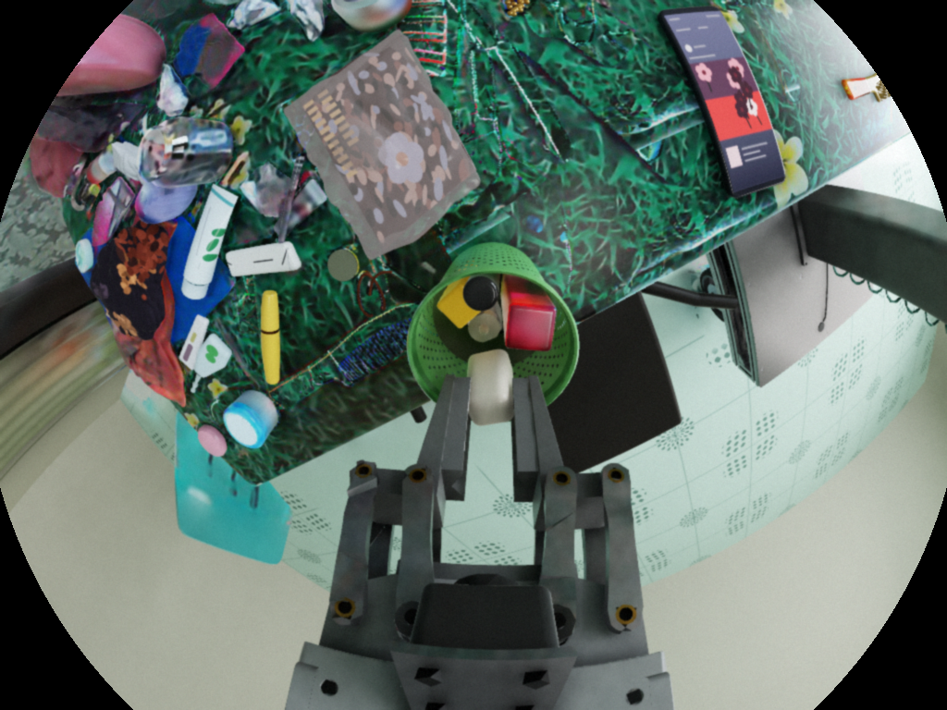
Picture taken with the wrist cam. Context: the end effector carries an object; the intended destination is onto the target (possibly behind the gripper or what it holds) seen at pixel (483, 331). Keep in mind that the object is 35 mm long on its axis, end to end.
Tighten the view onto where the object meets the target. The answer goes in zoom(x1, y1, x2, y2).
zoom(430, 320, 550, 440)
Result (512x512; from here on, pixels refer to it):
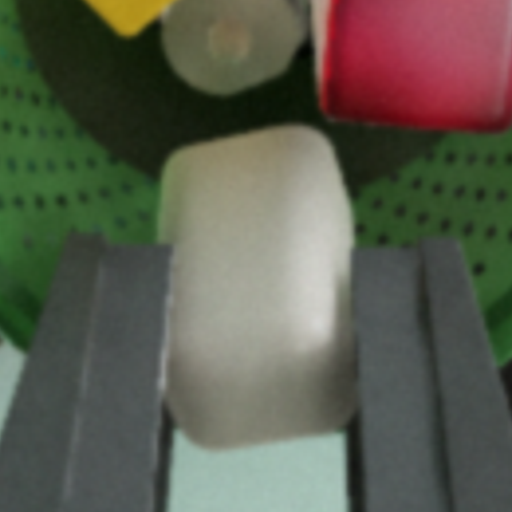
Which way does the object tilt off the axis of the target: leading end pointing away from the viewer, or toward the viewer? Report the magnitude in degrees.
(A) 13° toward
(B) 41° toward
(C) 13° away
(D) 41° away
A
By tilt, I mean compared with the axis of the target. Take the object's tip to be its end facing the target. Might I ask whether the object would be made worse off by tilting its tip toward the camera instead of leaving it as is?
Yes
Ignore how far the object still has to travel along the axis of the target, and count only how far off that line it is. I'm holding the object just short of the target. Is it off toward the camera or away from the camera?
It's off away from the camera.
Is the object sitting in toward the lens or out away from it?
out
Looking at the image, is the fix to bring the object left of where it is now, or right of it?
The fix is to bring it left.
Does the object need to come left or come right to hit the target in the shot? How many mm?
Left, 4.7 mm
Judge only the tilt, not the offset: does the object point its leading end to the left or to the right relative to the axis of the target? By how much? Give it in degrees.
1° left
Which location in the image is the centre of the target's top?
(229, 50)
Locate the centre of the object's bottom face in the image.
(258, 194)
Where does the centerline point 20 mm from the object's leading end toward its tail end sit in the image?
(257, 308)
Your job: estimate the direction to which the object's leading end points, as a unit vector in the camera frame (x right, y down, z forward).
[0.04, -0.64, 0.77]
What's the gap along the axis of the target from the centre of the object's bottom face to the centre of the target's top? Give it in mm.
37.0 mm
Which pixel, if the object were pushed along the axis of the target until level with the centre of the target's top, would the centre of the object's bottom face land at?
(259, 74)
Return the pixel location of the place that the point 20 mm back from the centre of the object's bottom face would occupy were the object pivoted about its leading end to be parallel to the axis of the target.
(257, 279)
